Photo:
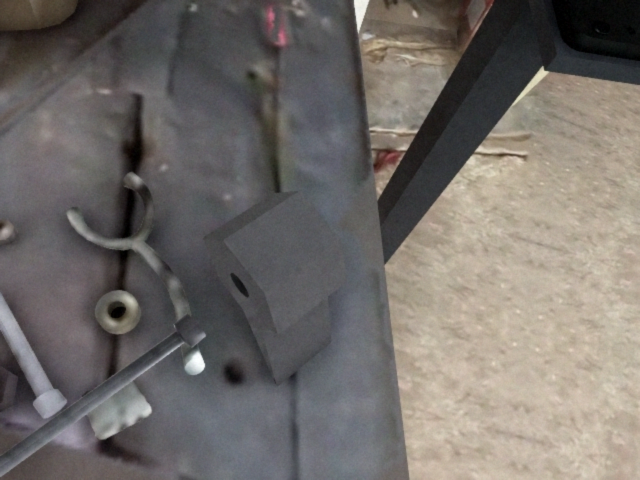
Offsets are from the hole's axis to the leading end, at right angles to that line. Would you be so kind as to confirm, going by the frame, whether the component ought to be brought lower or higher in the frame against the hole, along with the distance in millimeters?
Higher, 2.0 mm
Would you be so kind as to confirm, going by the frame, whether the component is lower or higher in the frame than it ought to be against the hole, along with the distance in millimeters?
Lower, 2.0 mm
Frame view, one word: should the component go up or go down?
up
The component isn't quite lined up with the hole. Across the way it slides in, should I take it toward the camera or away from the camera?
away
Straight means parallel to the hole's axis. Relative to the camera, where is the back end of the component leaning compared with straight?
Away from the camera
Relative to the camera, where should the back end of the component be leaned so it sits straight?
Toward the camera
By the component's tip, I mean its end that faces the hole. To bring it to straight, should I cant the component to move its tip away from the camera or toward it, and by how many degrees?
Tip away from the camera, 4°
